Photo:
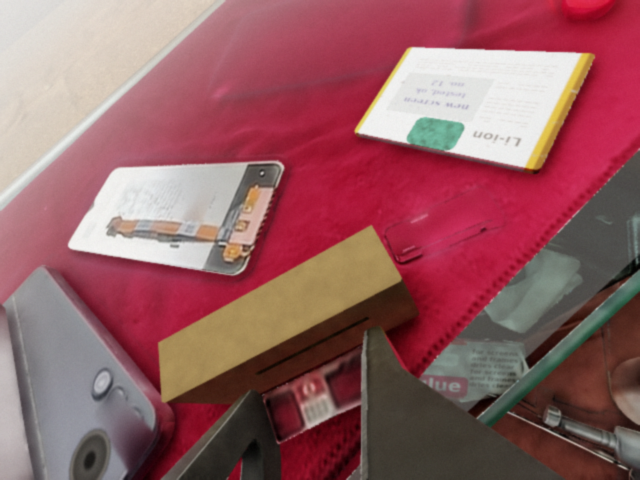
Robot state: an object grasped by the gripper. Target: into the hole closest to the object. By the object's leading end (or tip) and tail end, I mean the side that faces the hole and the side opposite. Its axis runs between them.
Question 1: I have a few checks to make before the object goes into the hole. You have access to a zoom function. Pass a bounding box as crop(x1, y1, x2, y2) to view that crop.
crop(180, 250, 410, 480)
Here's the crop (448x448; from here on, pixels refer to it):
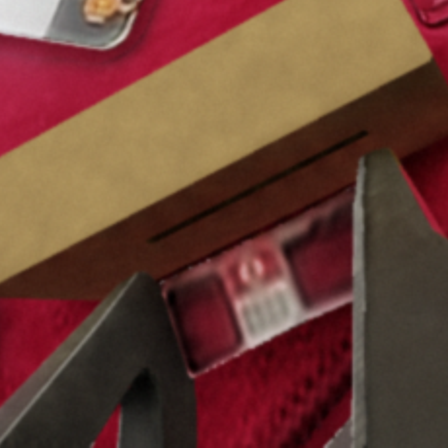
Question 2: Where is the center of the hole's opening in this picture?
[254, 188]
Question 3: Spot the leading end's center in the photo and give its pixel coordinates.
[269, 225]
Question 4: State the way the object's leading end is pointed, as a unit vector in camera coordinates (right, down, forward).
[-0.40, -0.83, 0.39]
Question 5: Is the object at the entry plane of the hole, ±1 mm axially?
No
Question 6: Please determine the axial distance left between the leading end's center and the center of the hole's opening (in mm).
6.6 mm
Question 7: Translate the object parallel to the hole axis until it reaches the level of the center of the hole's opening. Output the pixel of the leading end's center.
[257, 188]
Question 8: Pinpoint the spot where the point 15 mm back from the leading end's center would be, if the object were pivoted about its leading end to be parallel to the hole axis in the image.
[301, 320]
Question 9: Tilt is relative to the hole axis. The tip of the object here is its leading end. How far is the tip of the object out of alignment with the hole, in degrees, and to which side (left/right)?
3.7 degrees, left
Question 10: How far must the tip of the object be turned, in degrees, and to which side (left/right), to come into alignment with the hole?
3.7 degrees, right
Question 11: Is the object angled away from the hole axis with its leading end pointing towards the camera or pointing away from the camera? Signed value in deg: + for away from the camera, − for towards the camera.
-10.3
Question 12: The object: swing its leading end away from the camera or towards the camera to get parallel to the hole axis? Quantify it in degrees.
Away, 10.3 deg
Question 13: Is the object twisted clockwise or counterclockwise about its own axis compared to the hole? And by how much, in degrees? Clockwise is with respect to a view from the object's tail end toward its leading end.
Clockwise, 8.7 deg
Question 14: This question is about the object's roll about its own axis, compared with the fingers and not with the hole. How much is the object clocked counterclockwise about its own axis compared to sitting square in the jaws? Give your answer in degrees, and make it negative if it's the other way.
-9.8
